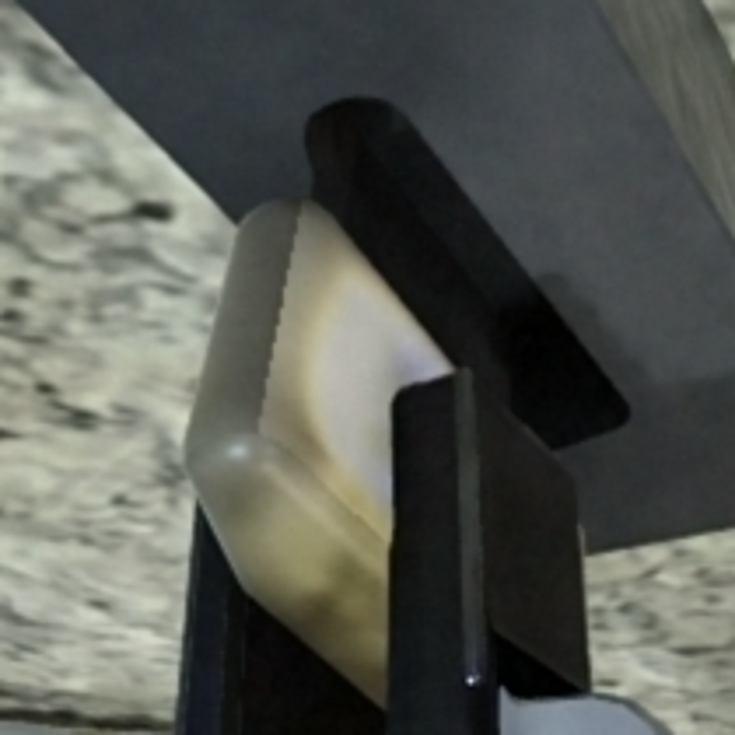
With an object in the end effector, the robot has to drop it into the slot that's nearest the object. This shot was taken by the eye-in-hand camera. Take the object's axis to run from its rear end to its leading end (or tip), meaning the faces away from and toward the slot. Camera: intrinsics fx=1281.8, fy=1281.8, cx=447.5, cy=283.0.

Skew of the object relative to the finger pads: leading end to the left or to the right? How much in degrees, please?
1° left
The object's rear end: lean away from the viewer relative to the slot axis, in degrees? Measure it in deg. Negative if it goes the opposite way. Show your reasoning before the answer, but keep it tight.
If it were straight, the object would be seen about 56° from end-on
It's seen about 49° from end-on
Its rear end leans 56 - 49 = 7° toward the viewer, so its leading end points away from the viewer
=> -7
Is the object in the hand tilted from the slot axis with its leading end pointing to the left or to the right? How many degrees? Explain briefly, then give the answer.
Leading end at (407, 397)
20 mm back along its center line: (392, 579)
If it were straight, that would be at (384, 592)
The difference has a component of 6.9 px to the right
At about 11.9 px/mm, that's 6.9 / 11.9 = 0.6 mm
Its rear end leans asin(0.6 / 20) = 2° that way, so its leading end points to the left
=> 2° left
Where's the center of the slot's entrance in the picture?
(461, 303)
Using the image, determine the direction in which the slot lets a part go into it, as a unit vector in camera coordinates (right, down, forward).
[0.08, -0.77, 0.63]
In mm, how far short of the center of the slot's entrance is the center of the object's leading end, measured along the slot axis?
11.6 mm
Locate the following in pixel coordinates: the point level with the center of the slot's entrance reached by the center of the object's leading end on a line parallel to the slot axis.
(418, 301)
